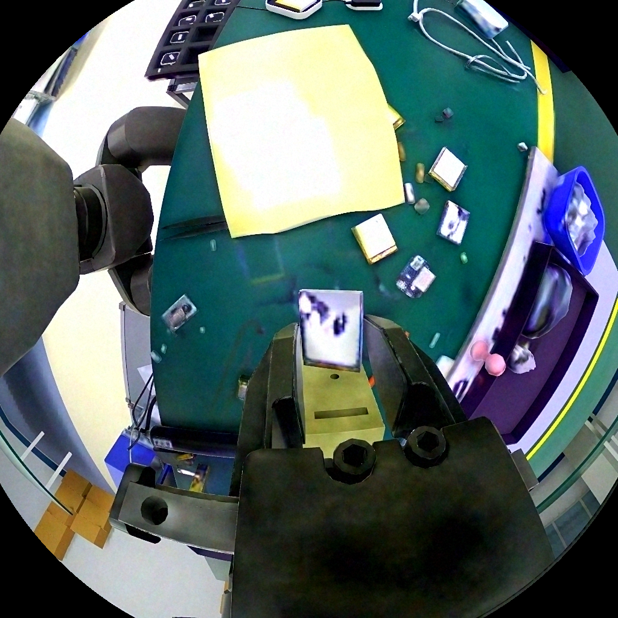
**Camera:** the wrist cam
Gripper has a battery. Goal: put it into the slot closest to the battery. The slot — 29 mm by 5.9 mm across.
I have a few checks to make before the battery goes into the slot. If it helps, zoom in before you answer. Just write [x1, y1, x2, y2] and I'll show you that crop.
[230, 260, 430, 460]
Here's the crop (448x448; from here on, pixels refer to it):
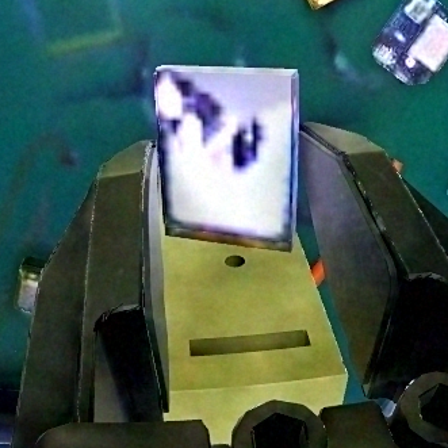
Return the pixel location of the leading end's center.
[228, 240]
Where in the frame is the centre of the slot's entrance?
[249, 343]
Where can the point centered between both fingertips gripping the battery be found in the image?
[225, 140]
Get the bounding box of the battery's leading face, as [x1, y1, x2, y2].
[164, 227, 294, 253]
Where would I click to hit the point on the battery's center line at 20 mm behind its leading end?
[226, 150]
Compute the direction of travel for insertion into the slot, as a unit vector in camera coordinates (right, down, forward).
[0.06, 0.93, 0.35]
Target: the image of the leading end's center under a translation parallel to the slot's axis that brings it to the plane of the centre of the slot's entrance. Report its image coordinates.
[229, 345]
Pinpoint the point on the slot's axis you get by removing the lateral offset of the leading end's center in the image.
[251, 238]
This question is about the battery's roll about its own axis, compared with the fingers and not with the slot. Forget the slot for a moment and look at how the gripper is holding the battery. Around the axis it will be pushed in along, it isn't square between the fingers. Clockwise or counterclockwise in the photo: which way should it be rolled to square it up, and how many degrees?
counterclockwise, 24 degrees
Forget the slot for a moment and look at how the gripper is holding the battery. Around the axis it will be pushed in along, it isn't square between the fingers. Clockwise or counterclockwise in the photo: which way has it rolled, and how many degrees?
clockwise, 24 degrees
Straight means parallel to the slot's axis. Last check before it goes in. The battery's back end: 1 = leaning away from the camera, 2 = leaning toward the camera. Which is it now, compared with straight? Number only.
1
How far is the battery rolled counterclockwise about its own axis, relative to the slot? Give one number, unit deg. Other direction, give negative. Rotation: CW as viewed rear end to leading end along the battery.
-23
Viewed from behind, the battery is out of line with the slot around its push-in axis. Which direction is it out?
Clockwise
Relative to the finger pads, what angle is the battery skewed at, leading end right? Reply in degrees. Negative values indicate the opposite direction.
-1
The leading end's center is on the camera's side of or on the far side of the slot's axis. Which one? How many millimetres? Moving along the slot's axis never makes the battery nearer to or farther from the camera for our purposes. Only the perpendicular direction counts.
1 mm to the camera's side
